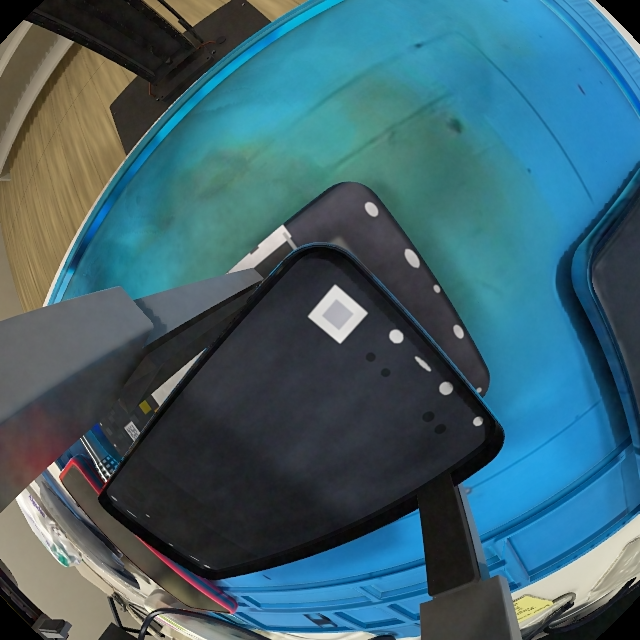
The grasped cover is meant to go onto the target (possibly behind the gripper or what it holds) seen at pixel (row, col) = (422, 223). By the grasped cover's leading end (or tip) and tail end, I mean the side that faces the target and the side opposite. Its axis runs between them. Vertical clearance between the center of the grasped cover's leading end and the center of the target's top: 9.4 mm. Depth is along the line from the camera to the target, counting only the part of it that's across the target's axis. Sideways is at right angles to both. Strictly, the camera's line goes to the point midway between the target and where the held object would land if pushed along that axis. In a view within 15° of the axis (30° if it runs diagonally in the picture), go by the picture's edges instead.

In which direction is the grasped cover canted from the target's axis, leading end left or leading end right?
left
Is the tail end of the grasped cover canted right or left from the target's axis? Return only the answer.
right
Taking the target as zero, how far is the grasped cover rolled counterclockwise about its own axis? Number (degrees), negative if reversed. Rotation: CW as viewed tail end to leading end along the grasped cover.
8
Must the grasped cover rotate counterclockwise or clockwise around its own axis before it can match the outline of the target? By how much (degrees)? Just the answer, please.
8 degrees clockwise
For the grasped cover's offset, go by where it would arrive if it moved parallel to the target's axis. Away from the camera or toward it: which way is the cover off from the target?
away
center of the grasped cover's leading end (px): (235, 490)
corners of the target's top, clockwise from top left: (91, 416), (354, 166), (500, 391), (180, 523)
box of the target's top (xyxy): [91, 166, 500, 523]
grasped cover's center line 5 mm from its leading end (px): (231, 500)
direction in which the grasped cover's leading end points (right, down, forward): [0.09, -0.28, 0.96]
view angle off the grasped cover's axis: 54 degrees
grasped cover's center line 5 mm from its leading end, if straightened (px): (229, 499)
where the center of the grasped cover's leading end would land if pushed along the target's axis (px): (245, 474)
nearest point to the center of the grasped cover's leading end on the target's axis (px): (210, 437)
